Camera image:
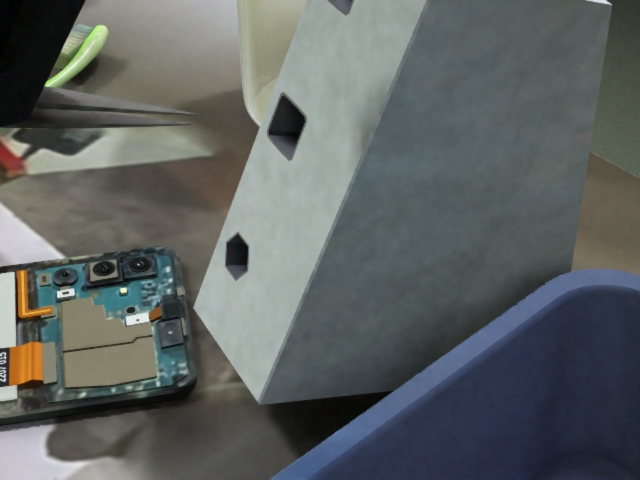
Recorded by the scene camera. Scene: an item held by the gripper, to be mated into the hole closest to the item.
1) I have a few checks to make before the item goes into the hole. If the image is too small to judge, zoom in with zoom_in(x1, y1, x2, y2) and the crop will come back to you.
zoom_in(40, 0, 370, 330)
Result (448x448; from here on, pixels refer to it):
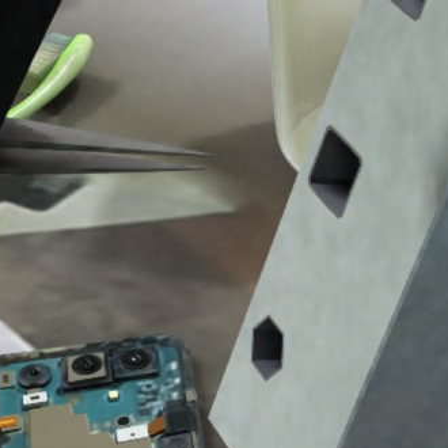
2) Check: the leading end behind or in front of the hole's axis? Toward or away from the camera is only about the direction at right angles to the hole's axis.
In front
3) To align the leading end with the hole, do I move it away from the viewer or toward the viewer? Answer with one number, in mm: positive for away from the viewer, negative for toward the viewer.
+2.5
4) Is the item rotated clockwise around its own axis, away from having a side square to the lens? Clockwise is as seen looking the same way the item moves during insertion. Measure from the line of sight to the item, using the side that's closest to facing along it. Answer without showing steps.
Yes
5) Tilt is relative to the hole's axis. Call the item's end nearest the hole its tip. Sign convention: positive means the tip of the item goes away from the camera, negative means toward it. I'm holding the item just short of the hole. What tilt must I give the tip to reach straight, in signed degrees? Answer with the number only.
-3
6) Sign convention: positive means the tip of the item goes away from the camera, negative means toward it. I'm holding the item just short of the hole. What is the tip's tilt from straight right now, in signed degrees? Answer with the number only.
3
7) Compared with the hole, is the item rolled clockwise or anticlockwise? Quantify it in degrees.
Clockwise, 6°
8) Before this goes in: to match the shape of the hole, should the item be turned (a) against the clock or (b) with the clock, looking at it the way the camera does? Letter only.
a
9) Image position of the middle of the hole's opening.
(334, 171)
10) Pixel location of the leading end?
(207, 161)
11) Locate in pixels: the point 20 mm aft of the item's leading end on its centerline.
(113, 154)
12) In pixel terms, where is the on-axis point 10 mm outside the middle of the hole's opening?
(292, 169)
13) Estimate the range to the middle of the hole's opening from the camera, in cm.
32.1 cm
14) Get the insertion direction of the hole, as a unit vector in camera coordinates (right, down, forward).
[0.80, -0.01, 0.60]
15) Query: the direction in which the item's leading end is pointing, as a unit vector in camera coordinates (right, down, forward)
[0.77, 0.00, 0.63]
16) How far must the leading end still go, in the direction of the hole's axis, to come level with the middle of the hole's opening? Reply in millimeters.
30.6 mm
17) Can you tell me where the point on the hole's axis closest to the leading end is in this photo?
(200, 163)
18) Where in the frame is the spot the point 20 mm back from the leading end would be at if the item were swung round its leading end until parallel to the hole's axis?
(110, 155)
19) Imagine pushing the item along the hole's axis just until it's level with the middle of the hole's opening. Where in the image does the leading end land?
(341, 170)
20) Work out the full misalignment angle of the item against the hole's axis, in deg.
3°
